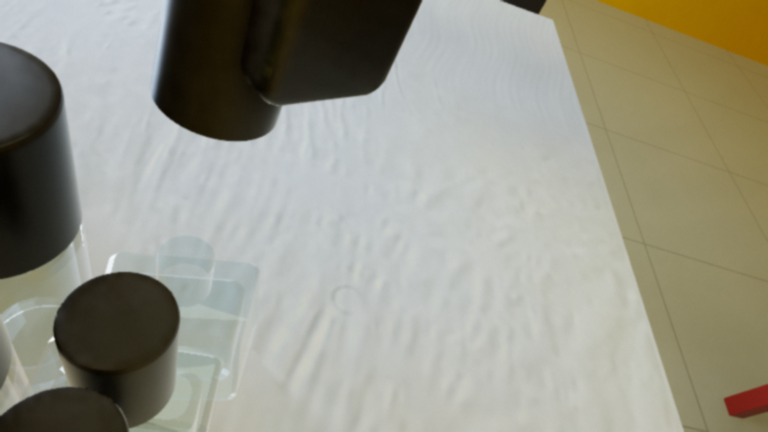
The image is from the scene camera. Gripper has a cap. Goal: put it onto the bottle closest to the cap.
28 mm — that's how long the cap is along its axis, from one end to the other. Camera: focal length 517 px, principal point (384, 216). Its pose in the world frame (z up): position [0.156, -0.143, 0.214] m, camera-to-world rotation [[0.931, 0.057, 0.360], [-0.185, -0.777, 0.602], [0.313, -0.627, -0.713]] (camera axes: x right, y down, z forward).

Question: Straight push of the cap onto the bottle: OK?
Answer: Not yet. Swing the cap's back end 6° left and 3° to the near side, pivoting on its leading end. Shift the cap 0.0029 m left and 0.0038 m to the far side. Then slide it straight on.
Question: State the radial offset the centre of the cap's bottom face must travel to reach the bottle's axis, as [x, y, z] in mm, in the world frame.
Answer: [-2.8, 3.9, 0.0]
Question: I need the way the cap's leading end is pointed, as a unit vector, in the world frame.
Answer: [-0.11, -0.06, -0.99]
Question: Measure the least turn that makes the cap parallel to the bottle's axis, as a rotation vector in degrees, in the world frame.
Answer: [3, -7, 0]
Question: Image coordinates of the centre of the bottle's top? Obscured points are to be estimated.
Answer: (186, 257)
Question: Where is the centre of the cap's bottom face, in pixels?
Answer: (217, 99)
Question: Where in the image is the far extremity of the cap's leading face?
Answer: (219, 65)
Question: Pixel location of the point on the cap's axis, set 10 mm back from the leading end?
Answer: (231, 43)
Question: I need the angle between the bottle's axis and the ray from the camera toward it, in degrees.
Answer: 35
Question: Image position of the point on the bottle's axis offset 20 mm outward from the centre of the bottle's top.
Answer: (190, 200)
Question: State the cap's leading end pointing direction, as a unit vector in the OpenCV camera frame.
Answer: [-0.41, 0.66, 0.63]
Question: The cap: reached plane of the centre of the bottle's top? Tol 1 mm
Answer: No
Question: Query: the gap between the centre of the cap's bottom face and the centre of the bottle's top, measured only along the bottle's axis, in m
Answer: 0.0490
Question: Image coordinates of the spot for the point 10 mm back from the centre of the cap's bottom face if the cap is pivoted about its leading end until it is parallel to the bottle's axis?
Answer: (223, 44)
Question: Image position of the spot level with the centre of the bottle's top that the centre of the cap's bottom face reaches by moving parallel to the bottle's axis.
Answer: (198, 272)
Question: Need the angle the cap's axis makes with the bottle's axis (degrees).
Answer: 7
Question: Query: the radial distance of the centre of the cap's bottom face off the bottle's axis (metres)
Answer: 0.0048
